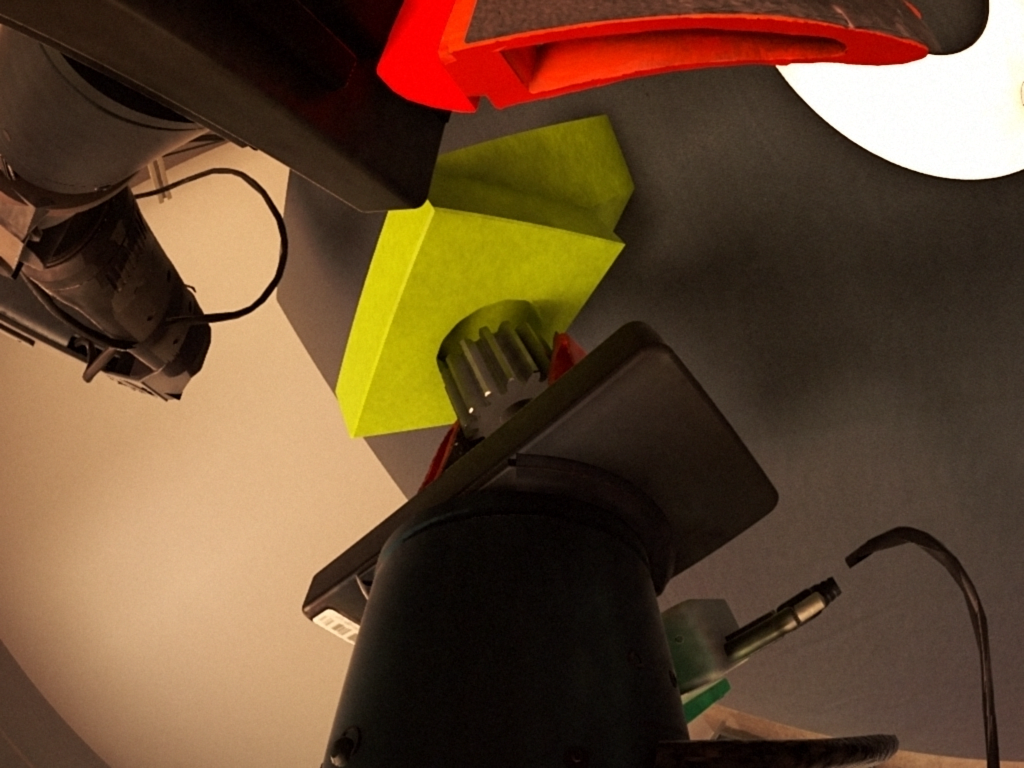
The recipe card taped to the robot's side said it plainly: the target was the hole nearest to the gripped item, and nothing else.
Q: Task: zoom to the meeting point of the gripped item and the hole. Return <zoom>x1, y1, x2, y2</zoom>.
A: <zoom>410, 220, 620, 430</zoom>
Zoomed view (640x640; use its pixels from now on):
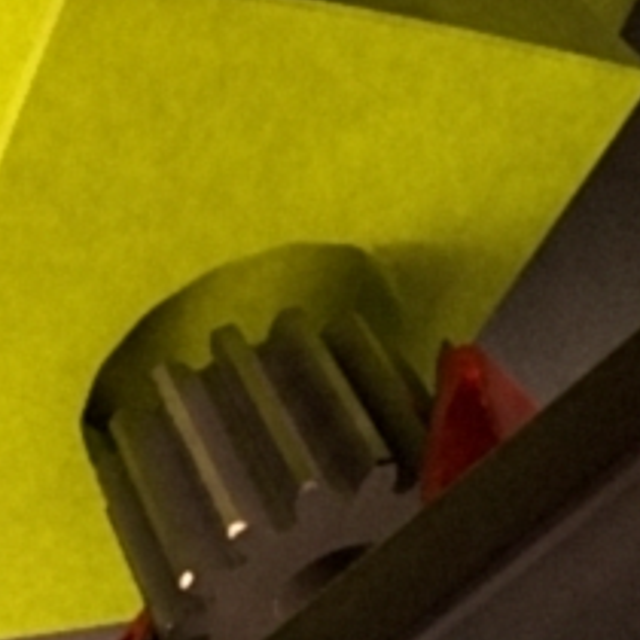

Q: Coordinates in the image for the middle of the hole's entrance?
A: (247, 376)

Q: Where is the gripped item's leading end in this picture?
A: (254, 433)

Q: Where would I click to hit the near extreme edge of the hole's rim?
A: (191, 280)

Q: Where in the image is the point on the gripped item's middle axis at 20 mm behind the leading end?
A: (317, 552)

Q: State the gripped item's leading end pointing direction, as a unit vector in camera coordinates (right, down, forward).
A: [-0.39, -0.73, 0.56]

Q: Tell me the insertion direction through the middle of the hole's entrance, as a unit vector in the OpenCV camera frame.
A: [-0.45, -0.76, 0.47]

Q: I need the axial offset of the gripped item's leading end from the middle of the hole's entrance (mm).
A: 8 mm

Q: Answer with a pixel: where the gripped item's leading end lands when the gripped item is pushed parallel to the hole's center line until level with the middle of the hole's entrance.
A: (226, 385)

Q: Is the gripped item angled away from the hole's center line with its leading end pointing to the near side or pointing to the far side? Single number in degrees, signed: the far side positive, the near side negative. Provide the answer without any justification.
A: 6.0

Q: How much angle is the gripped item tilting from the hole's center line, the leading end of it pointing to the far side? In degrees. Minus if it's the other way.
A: 6.0

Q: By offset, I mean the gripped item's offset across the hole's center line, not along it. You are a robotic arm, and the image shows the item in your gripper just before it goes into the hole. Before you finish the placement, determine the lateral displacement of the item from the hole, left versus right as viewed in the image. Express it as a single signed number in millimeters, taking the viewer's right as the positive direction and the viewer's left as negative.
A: -3 mm

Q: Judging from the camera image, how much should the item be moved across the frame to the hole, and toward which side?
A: 3 mm toward the right
